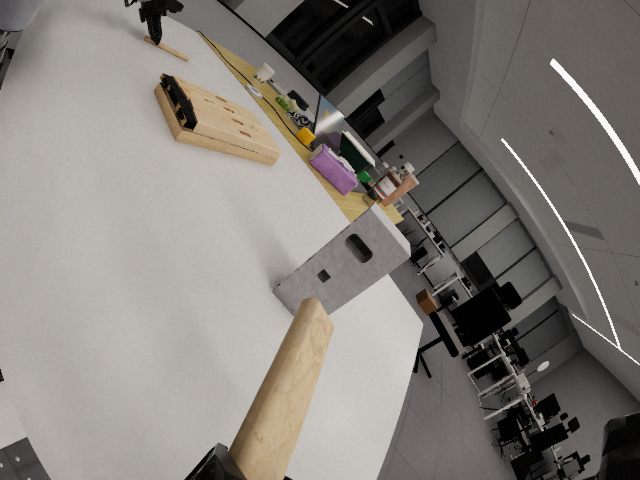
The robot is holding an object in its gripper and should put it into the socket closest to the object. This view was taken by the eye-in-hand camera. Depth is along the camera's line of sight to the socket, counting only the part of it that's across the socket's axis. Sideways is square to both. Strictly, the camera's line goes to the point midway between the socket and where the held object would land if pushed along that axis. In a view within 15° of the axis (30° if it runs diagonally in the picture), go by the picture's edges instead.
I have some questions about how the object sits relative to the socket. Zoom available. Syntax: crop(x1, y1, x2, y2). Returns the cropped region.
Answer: crop(220, 130, 520, 430)
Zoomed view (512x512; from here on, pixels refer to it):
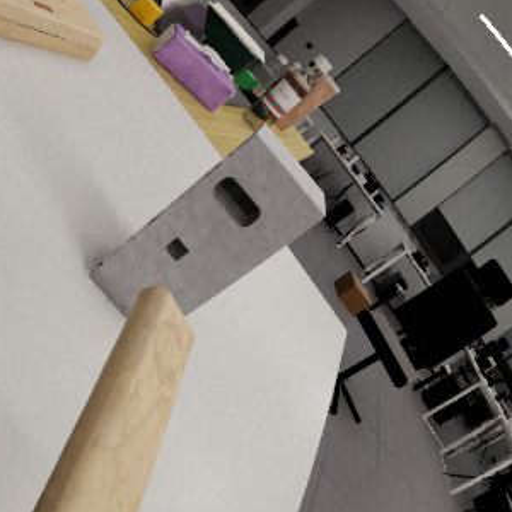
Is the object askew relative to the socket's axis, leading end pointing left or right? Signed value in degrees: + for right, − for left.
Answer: -7
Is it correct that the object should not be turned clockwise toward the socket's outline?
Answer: Yes
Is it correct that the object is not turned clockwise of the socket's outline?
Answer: No
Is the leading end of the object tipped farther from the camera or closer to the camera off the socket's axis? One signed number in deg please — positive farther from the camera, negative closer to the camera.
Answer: -10
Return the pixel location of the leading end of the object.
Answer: [168, 315]
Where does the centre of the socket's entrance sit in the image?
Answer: [236, 202]
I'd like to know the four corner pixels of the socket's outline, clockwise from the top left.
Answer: [208, 190], [229, 173], [264, 214], [242, 230]
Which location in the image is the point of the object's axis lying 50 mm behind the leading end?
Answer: [115, 448]
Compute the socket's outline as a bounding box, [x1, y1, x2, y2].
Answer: [208, 173, 264, 230]
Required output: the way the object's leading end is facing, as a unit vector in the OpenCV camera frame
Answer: [0.24, -0.44, 0.86]
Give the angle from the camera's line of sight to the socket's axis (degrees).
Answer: 18 deg
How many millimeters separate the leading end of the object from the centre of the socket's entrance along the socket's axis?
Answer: Hard to tell at this size: roughly 115 to 142 mm. A closer look would settle it.
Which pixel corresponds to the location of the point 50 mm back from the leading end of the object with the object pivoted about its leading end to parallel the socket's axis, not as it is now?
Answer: [103, 418]
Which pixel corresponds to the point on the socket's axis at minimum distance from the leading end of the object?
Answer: [169, 316]
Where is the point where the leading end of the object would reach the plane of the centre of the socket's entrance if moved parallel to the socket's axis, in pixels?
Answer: [236, 201]
